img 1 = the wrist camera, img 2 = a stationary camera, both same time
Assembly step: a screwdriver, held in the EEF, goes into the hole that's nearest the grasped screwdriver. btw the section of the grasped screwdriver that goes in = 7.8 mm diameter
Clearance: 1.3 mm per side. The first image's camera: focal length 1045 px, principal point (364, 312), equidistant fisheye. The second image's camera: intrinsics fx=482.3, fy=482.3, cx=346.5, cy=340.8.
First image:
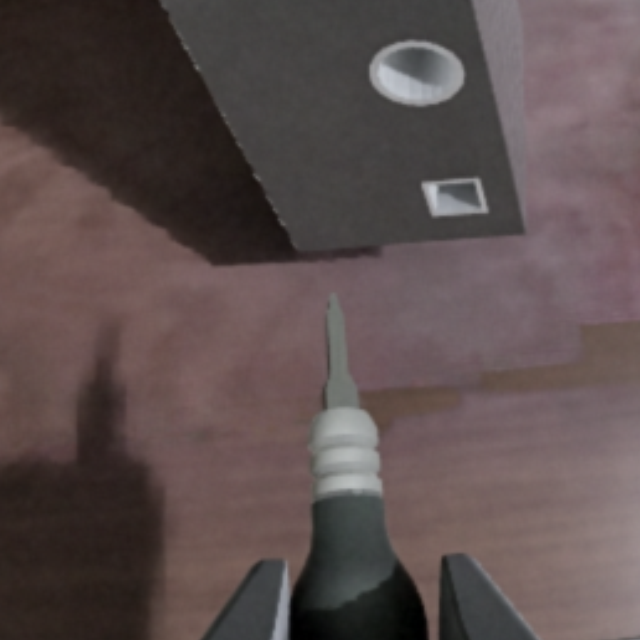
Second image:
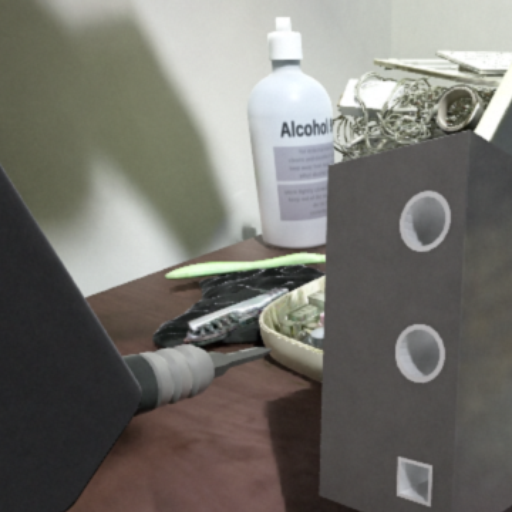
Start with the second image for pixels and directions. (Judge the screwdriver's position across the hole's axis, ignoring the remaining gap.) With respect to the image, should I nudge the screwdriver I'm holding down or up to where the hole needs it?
down

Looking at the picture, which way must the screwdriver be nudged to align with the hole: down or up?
Down

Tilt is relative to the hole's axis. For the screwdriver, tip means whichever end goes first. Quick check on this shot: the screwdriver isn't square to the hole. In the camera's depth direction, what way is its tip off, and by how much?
Away from the camera, 6°

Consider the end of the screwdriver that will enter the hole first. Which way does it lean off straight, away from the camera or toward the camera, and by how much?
Away from the camera, 6°

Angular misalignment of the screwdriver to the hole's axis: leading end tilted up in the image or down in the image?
Up

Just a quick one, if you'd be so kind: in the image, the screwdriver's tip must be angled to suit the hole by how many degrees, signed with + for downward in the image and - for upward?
+9°

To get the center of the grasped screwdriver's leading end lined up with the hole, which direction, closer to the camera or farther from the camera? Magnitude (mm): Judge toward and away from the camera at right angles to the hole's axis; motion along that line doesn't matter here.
7.6 mm closer
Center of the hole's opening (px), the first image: (416, 74)
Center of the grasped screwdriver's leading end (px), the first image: (332, 294)
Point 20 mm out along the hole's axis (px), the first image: (409, 192)
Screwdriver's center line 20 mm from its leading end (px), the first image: (344, 459)
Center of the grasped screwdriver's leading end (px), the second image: (270, 349)
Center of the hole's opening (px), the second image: (418, 353)
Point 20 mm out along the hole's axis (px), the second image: (360, 358)
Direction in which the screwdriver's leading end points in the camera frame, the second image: [0.57, -0.17, 0.81]
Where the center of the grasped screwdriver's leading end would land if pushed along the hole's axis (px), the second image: (390, 343)
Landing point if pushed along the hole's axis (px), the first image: (356, 72)

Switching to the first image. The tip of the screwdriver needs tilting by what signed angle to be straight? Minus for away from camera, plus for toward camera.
-5°
